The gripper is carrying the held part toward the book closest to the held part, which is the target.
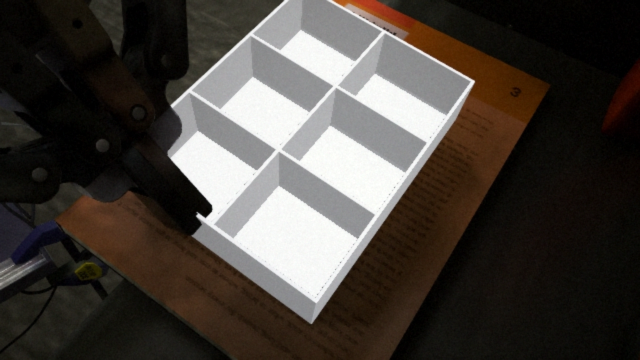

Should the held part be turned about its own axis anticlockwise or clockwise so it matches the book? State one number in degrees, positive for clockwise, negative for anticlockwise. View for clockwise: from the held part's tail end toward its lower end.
0
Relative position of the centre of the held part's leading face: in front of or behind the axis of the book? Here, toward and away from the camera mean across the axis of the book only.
in front
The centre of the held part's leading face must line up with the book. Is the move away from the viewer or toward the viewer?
away
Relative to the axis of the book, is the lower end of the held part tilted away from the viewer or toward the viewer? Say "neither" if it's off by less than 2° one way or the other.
away
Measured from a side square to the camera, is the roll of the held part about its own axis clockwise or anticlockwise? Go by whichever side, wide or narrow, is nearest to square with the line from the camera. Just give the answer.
clockwise
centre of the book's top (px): (338,141)
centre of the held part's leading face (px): (304,154)
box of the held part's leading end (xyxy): [132, 29, 455, 324]
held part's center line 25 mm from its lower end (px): (308,121)
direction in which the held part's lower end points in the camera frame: [-0.08, 0.47, 0.88]
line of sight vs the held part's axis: 31°
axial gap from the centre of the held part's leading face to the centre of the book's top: 9.8 mm
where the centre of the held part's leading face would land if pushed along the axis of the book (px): (303,167)
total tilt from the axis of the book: 6°
